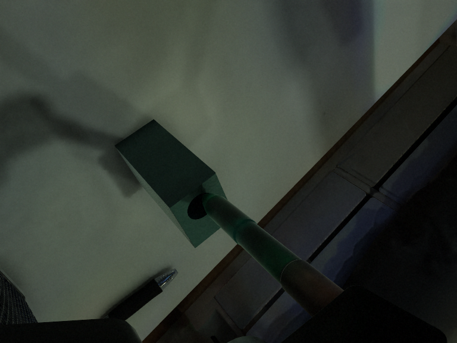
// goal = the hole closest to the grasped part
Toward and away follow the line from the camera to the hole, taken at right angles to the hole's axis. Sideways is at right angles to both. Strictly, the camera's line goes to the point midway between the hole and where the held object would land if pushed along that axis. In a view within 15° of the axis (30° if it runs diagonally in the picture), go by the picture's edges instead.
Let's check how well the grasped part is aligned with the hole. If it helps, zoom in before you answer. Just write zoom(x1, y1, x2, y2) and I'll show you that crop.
zoom(160, 130, 280, 250)
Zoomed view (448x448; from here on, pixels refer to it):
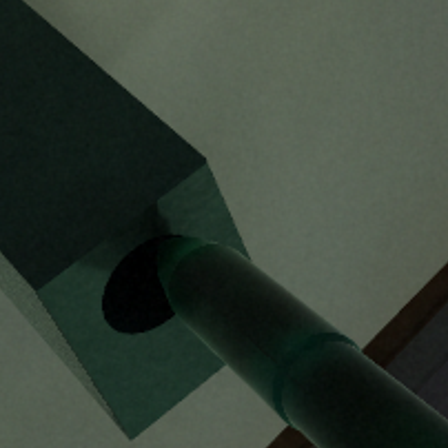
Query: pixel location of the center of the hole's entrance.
(152, 284)
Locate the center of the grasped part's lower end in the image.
(168, 250)
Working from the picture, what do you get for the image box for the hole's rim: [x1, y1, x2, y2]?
[102, 234, 201, 333]
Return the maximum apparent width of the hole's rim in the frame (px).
119 px
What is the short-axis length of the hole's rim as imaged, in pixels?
76 px
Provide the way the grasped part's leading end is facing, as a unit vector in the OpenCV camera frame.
[-0.40, -0.24, 0.89]
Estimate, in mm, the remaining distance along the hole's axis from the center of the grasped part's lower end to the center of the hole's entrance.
1.5 mm
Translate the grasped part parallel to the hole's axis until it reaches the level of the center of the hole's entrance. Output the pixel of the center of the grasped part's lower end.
(162, 243)
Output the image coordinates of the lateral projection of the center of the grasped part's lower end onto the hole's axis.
(159, 291)
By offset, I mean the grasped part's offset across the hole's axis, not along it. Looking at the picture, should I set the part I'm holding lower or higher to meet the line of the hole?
lower
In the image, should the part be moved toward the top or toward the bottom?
Bottom
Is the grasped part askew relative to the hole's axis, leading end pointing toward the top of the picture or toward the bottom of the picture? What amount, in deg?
down, 1°
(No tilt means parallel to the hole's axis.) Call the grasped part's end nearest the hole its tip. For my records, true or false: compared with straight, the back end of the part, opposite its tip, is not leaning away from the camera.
True
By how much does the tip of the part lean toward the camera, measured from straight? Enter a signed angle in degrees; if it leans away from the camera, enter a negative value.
-22°
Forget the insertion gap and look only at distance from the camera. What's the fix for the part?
Move it away from the camera.
